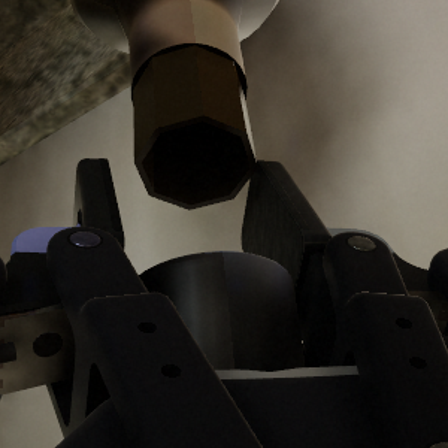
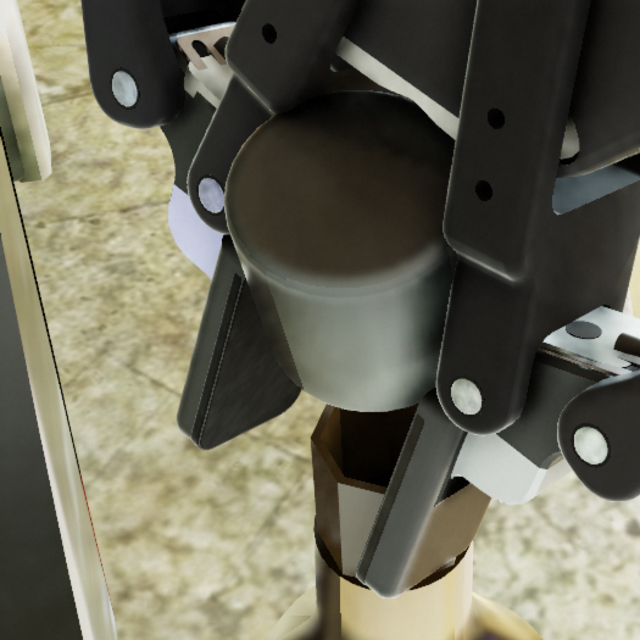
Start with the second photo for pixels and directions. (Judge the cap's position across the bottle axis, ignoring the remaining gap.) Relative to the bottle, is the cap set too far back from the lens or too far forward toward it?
Too far forward toward the lens, 3.2 mm.
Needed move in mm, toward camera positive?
-3.2 mm
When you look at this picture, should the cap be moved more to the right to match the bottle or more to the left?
right
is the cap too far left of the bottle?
yes
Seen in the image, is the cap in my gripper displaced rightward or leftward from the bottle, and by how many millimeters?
Leftward, 1.8 mm
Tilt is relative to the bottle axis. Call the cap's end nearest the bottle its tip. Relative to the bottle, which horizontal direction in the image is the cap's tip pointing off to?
Right
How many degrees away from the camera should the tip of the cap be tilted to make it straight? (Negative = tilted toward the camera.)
-11.7°
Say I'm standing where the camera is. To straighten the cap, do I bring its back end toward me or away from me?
Away
